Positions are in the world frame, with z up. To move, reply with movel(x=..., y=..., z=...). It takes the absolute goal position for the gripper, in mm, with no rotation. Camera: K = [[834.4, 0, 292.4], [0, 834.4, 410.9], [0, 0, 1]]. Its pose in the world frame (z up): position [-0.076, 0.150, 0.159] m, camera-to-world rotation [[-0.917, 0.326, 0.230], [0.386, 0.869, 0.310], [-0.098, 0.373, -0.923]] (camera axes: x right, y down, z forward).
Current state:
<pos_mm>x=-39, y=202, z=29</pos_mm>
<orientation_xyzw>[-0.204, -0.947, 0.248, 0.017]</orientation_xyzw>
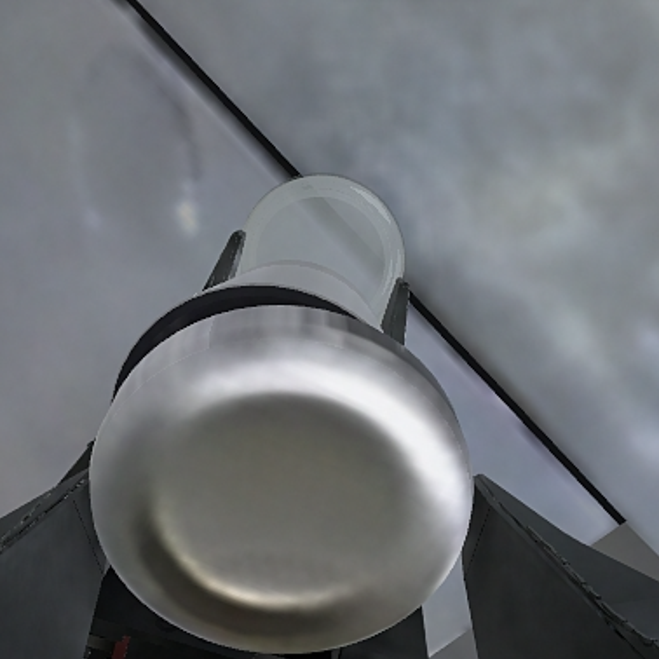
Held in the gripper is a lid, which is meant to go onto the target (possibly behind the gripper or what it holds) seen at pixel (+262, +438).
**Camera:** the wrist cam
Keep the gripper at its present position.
movel(x=-39, y=202, z=29)

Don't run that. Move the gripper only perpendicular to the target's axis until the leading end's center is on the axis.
movel(x=-34, y=200, z=29)

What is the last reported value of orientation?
[-0.204, -0.947, 0.248, 0.017]
